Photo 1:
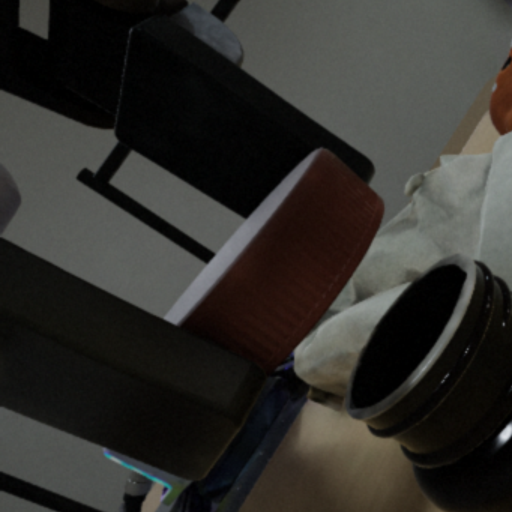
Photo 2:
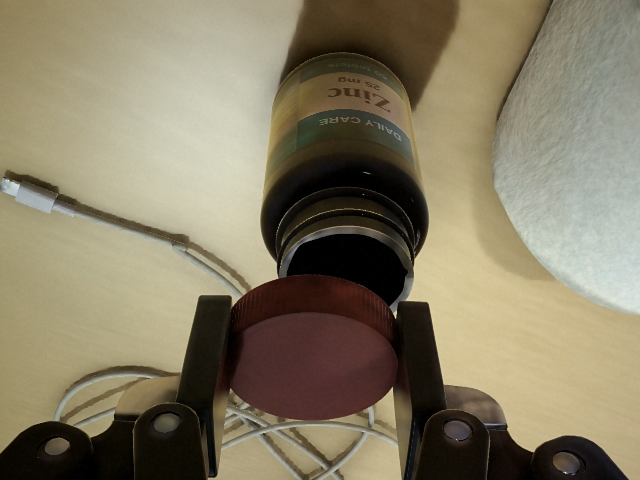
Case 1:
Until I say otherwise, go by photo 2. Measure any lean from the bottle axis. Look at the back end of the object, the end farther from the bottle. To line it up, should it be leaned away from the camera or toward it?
Toward it
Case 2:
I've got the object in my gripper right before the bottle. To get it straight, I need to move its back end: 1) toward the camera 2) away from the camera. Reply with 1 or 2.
1
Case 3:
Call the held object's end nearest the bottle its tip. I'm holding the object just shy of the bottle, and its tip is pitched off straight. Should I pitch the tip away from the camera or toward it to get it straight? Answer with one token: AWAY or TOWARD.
AWAY
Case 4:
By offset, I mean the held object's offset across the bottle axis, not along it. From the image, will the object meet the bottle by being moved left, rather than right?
No
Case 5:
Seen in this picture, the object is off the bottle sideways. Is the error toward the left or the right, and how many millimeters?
Toward the left, 9 mm
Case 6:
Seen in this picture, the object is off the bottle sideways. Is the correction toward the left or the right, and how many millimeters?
Toward the right, 9 mm
